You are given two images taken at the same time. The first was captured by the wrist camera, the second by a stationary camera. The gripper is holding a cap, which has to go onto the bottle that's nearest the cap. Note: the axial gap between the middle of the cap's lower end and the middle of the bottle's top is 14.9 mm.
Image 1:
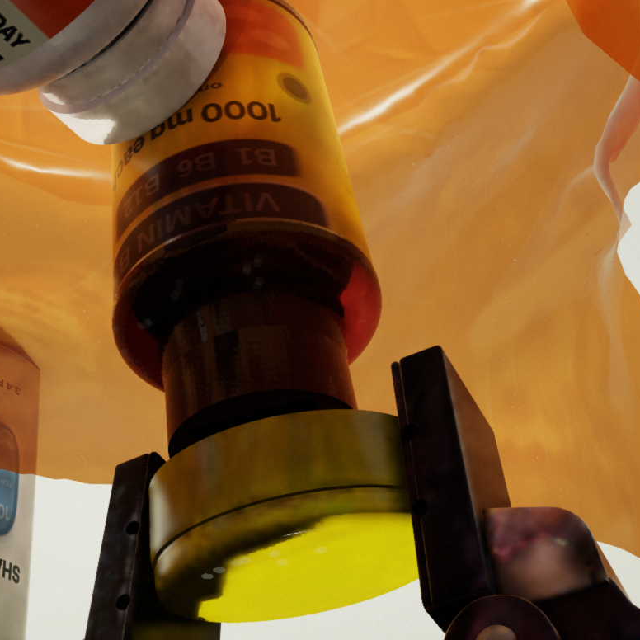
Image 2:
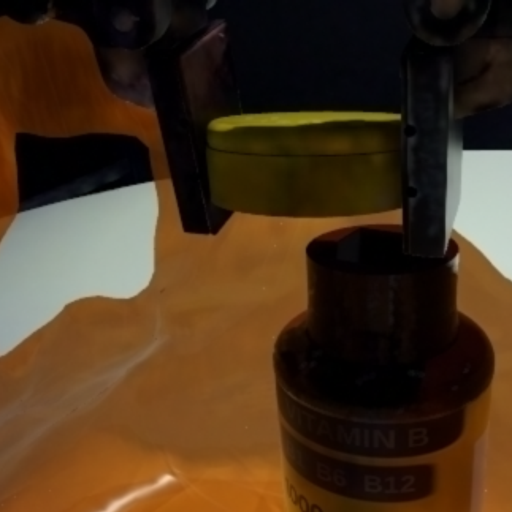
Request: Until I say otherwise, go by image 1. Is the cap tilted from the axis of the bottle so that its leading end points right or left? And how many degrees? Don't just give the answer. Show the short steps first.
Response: Leading end at (290, 474)
10 mm back along its center line: (302, 544)
If it were straight, that would be at (300, 542)
The difference has a component of 2.4 px right
At about 7.42 px/mm, that's 2.4 / 7.42 = 0.3 mm
Its tail end leans asin(0.3 / 10) = 2° that way, so its leading end points left
=> Left, 2°
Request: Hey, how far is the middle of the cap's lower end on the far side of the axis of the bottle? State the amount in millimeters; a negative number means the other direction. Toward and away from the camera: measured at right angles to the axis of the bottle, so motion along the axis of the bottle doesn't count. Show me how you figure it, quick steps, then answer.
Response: Image 1: leading end at (290, 474), bottle at (265, 443)
Image 2: leading end at (313, 195), bottle at (381, 246)
Let g be the gap along the axis, d the offset away from image 1's camera, and s the offset to the right in image 1
s ≈ 3.0 mm
In image 1 it looks 4.8 mm out along the axis: 0.88 g + 0.47 d - 0.01 s = 4.8
In image 2 it looks -13.1 mm across the axis (right is positive): 0.62 d - 0.79 s = -13.1
Solving: g = 14.7 mm, d = -17.3 mm
=> -17.3
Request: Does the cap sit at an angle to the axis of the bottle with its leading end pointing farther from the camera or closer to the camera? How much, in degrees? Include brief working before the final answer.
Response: Leading end at (290, 474)
10 mm back along its center line: (302, 544)
If it were straight, that would be at (300, 542)
The difference has a component of 2.4 px farther from the camera
At about 2.94 px/mm, that's 2.4 / 2.94 = 0.8 mm
Its tail end leans asin(0.8 / 10) = 5° that way, so its leading end points closer to the camera
=> Closer, 5°
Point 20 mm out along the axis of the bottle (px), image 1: (280, 560)
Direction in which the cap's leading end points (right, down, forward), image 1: [-0.17, -0.79, 0.58]
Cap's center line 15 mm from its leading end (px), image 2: (313, 116)
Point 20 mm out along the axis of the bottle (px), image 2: (381, 154)
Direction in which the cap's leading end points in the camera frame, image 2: [0.02, 0.95, 0.31]
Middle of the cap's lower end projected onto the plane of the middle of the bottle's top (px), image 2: (315, 266)
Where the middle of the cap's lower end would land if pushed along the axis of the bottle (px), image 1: (276, 385)
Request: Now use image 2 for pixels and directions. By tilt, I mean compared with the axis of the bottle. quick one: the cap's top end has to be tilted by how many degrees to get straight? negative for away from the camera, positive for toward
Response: +5°
